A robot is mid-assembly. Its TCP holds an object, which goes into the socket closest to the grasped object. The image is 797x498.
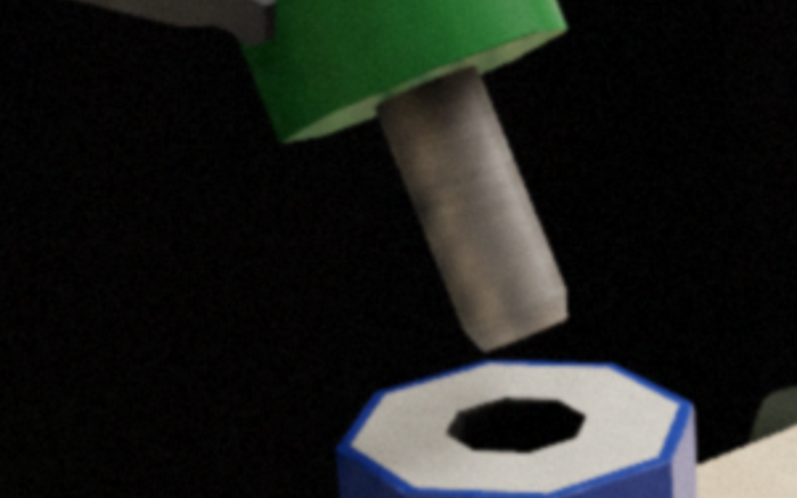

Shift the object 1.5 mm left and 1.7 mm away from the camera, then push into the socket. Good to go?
No. Swing the object's top 18° right and 19° towards the camera, pivoting on its lower end. Then make that move, and push it straight in.
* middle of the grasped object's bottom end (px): [525, 335]
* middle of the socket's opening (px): [516, 424]
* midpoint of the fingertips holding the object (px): [404, 45]
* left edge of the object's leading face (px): [478, 354]
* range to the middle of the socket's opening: 26.2 cm
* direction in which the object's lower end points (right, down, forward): [0.37, 0.93, 0.03]
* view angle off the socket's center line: 66°
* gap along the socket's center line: 10.8 mm
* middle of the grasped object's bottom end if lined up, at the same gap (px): [510, 330]
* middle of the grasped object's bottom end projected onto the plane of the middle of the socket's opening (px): [531, 429]
